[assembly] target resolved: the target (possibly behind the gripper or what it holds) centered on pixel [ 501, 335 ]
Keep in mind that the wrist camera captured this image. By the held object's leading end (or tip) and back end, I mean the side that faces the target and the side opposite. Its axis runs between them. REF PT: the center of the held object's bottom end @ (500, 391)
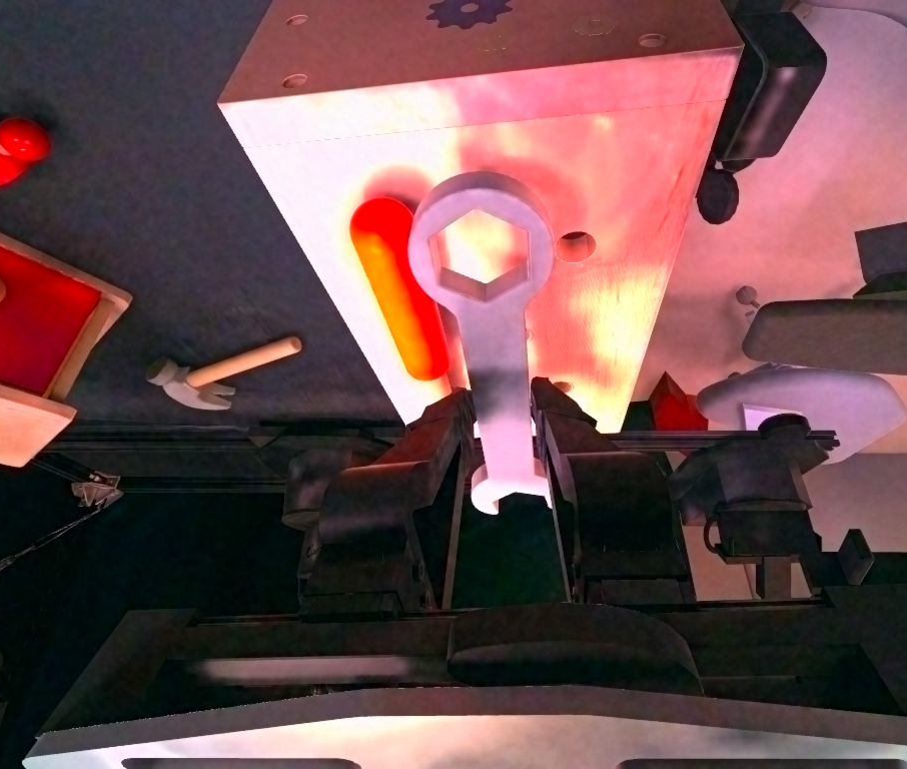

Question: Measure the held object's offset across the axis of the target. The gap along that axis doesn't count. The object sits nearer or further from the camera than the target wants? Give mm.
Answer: Nearer, 11.4 mm.
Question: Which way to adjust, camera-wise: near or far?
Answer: Far.
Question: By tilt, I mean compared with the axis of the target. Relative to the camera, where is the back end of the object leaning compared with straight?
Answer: Toward the camera
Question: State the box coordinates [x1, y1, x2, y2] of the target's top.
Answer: [213, 43, 748, 440]
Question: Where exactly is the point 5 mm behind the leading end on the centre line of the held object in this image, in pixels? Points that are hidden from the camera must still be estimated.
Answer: (500, 401)
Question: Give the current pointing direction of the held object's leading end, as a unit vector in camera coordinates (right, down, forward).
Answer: [0.01, -0.75, 0.66]
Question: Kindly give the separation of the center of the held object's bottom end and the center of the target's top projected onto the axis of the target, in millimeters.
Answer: 33.6 mm
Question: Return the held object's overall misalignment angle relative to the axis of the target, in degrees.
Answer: 10°
